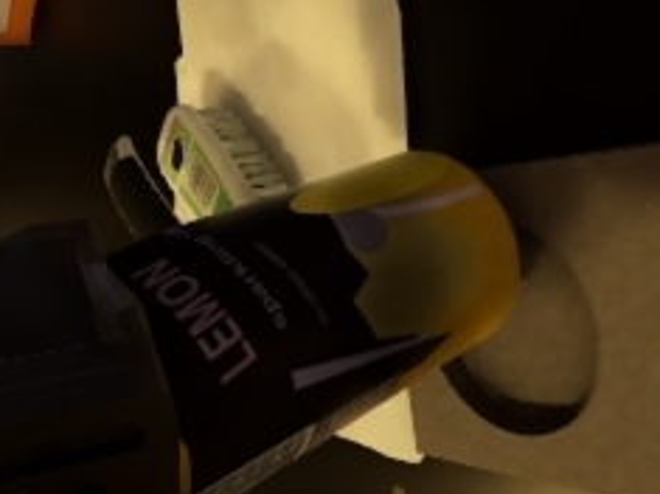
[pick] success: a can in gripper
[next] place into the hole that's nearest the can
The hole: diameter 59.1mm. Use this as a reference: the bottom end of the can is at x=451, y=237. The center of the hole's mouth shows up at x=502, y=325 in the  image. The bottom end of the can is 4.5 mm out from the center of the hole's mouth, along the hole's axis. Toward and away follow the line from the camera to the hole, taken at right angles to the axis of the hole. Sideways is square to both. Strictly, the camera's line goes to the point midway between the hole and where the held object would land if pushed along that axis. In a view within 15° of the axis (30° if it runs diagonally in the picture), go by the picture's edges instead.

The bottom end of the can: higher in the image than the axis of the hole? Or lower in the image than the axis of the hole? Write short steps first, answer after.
Leading end at x=451, y=237, hole at x=502, y=325
Gap along the axis ≈ 4.5 mm
Pushed straight in, it lands at x=462, y=235
Its miss has a component of 97.8 px up in the image
Scale that way ≈ 3.62 px/mm
Offset = 97.8 / 3.62 = 27.0 mm
=> Higher

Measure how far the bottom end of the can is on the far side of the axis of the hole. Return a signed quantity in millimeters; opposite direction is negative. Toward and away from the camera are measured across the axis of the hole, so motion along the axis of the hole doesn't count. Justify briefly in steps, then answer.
Leading end at x=451, y=237, hole at x=502, y=325
Gap along the axis ≈ 4.5 mm
Pushed straight in, it lands at x=462, y=235
Its miss has a component of 12.4 px away from the camera
Scale that way ≈ 2.66 px/mm
Offset = 12.4 / 2.66 = 4.7 mm
=> +4.7

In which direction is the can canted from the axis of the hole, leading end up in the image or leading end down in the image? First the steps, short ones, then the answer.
Leading end at x=451, y=237
50 mm back along its center line: x=325, y=296
If it were straight, that would be at x=317, y=265
The difference has a component of 31.8 px down in the image
At about 4.15 px/mm, that's 31.8 / 4.15 = 7.7 mm
Its back end leans asin(7.7 / 50) = 9° that way, so its leading end points up in the image
=> Up
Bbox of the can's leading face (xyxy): [392, 159, 521, 315]
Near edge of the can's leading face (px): x=512, y=217
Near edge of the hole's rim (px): x=591, y=307
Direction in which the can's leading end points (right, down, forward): [0.72, -0.18, 0.67]
